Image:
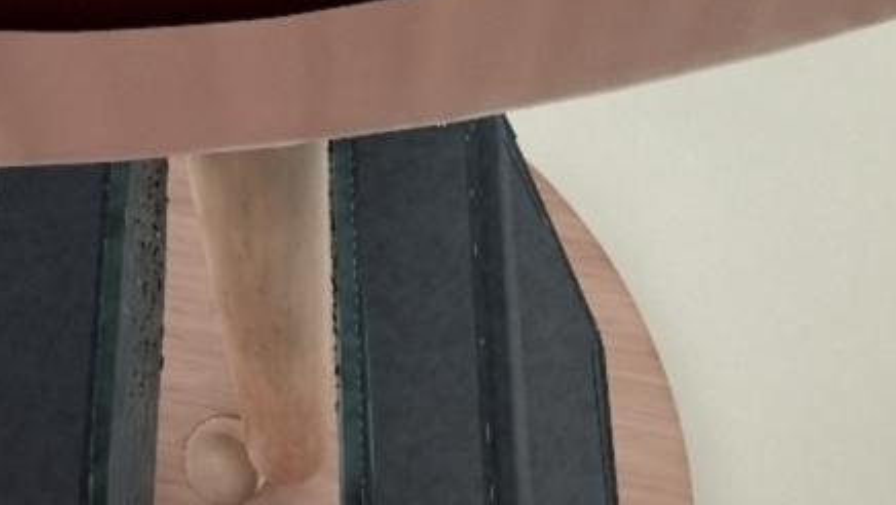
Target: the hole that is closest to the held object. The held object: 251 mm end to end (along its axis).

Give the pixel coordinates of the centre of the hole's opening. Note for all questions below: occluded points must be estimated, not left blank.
(227, 459)

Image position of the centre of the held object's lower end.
(287, 444)

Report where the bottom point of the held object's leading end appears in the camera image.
(288, 486)

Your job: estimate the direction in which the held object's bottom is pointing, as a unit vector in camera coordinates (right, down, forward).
[0.06, 0.47, 0.88]

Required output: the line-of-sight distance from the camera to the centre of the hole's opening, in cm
26.7 cm

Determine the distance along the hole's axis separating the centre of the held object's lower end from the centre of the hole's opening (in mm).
6 mm

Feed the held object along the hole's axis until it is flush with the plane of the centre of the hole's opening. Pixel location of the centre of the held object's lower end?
(280, 453)

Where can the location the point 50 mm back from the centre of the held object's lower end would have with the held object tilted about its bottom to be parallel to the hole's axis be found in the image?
(362, 343)

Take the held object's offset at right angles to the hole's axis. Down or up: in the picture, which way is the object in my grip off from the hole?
up

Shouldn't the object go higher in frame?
No

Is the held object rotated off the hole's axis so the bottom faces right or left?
right

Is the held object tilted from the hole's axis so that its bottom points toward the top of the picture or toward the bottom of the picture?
up

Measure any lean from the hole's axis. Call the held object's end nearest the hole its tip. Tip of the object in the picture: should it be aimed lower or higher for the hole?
lower

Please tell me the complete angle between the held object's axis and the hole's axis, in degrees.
12°
